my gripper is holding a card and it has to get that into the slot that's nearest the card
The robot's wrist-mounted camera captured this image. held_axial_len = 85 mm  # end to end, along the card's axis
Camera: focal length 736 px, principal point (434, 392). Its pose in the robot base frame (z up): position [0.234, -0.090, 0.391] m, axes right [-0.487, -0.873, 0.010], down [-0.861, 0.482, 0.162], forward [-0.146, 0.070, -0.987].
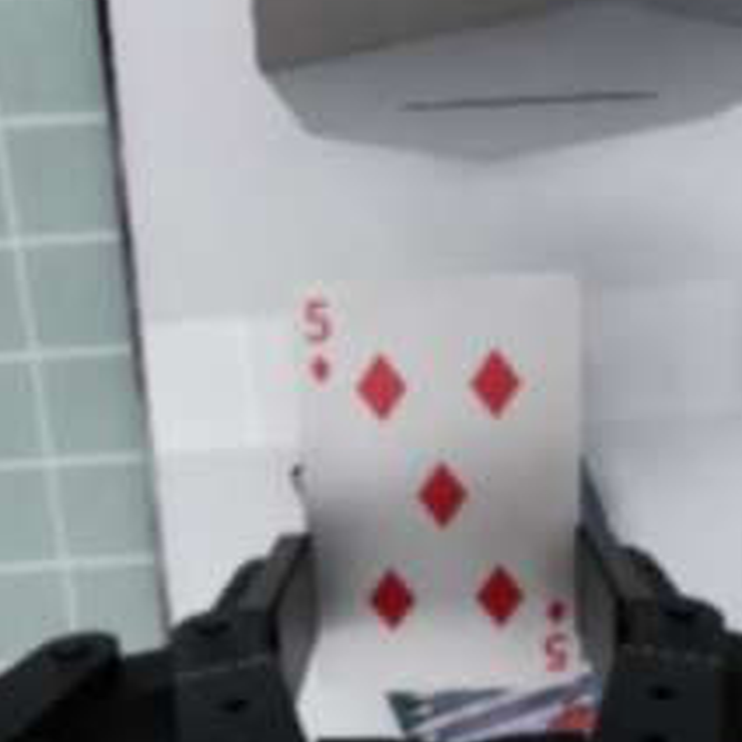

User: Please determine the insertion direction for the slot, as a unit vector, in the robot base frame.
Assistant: [0.90, -0.44, 0.00]
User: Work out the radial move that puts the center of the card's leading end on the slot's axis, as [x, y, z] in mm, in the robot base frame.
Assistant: [-9.7, -19.6, -18.6]
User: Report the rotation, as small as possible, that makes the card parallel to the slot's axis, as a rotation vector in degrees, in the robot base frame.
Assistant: [1, 1, 1]
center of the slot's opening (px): (531, 100)
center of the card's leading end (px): (434, 276)
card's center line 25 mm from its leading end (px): (438, 406)
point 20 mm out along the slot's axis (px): (533, 200)
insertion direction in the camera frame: [-0.05, -0.99, -0.16]
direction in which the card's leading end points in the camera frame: [-0.03, -0.98, -0.18]
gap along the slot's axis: 34.6 mm
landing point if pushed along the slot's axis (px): (424, 82)
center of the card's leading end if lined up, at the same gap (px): (535, 270)
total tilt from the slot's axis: 2 degrees
